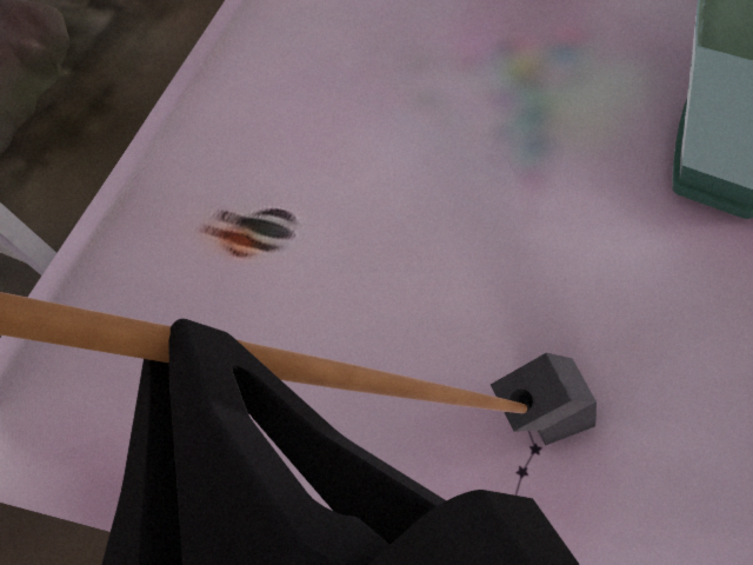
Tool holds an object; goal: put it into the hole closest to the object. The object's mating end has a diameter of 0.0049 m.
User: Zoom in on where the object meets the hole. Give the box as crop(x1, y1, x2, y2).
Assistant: crop(490, 360, 610, 480)
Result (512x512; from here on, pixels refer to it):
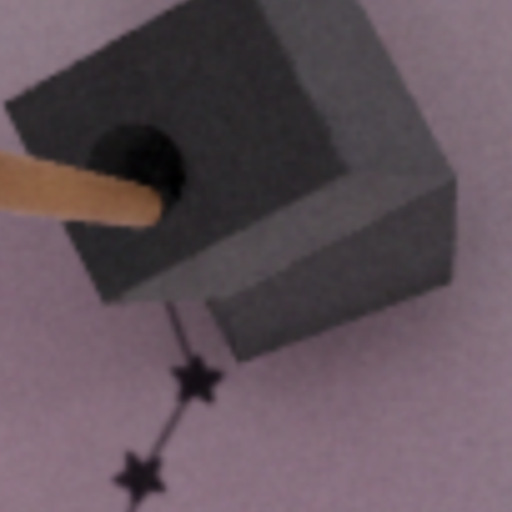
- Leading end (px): (146, 207)
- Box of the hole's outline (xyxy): [86, 122, 184, 225]
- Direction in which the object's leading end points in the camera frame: [0.51, 0.20, 0.84]
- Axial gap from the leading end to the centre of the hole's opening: 13 mm
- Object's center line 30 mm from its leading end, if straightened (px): (36, 205)
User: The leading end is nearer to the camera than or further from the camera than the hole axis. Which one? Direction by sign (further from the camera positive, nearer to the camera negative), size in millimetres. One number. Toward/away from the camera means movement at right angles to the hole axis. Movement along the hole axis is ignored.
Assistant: -6
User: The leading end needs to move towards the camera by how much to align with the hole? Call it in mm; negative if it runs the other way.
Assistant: -6
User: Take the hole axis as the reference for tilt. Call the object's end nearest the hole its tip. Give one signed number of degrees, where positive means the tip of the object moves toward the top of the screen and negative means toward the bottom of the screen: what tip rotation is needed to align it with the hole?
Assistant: 3
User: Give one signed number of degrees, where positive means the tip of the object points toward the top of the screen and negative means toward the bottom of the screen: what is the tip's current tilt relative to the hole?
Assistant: -3
